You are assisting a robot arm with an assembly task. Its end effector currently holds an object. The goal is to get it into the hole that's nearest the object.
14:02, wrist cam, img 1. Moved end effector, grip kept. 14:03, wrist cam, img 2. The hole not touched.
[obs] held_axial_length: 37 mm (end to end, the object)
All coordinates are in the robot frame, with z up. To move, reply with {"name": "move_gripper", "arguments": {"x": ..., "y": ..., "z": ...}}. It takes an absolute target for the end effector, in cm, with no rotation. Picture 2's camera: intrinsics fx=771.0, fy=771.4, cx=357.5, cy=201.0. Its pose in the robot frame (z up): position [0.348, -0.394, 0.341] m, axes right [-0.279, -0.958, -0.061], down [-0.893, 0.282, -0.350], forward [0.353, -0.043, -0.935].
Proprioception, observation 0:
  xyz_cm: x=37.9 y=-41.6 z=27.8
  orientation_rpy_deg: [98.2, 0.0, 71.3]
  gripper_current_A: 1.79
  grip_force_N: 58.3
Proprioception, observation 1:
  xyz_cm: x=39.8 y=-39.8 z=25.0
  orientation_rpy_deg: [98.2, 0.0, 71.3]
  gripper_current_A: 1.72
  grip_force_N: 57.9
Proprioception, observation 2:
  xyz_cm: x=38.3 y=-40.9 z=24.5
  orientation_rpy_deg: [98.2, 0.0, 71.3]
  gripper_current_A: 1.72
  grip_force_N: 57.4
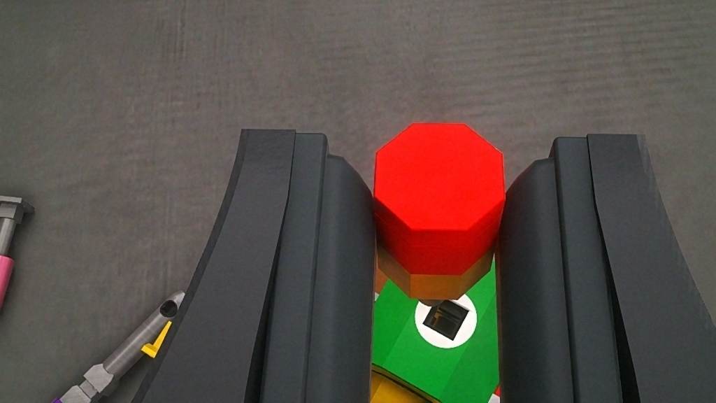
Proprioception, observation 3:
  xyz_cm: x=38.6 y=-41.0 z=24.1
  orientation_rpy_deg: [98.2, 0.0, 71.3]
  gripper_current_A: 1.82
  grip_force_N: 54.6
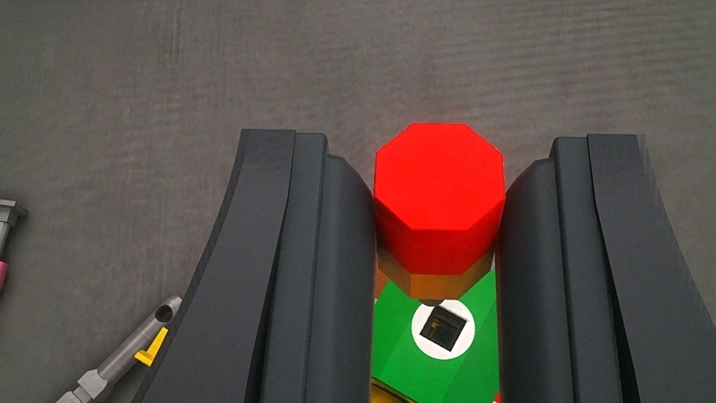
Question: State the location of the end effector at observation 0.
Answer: x=37.9 y=-41.6 z=27.8

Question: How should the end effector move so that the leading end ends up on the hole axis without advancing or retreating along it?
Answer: {"name": "move_gripper", "arguments": {"x": 38.7, "y": -41.4, "z": 24.1}}

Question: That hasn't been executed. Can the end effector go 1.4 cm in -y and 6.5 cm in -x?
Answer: {"name": "move_gripper", "arguments": {"x": 32.1, "y": -42.4, "z": 24.1}}

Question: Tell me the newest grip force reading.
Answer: 54.6 N
